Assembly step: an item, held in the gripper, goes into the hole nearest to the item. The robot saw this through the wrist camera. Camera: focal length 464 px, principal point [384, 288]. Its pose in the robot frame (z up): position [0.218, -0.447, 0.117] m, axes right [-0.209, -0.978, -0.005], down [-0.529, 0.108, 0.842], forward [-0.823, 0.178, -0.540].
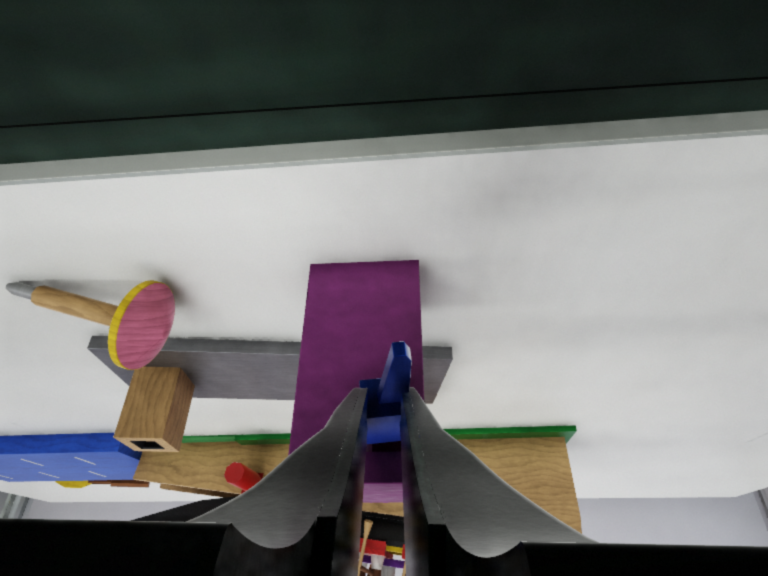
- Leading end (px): [385, 424]
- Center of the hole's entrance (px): [386, 430]
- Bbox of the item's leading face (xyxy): [363, 405, 408, 444]
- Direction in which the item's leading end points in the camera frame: [0.02, 0.55, 0.83]
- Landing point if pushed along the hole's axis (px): [385, 425]
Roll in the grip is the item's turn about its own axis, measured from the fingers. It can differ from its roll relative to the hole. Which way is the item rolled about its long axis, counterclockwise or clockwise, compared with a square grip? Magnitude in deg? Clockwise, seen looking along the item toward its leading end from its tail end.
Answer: Counterclockwise, 6.7°
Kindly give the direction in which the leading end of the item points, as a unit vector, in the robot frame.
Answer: [-0.98, 0.19, 0.01]
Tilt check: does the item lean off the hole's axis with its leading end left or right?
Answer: Left
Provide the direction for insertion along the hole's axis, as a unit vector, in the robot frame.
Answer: [-0.99, 0.13, 0.00]
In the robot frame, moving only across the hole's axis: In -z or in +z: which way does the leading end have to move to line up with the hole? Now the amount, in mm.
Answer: +z, 1.6 mm
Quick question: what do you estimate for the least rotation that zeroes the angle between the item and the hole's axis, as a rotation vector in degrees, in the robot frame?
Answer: [0, -1, 3]
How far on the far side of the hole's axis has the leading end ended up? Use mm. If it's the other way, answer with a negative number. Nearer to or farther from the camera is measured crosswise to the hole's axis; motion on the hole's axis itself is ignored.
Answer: +1.6
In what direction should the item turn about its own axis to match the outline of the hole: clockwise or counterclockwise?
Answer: Clockwise
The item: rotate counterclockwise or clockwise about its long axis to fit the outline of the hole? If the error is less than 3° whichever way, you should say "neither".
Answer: Clockwise
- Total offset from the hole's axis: 1.6 mm
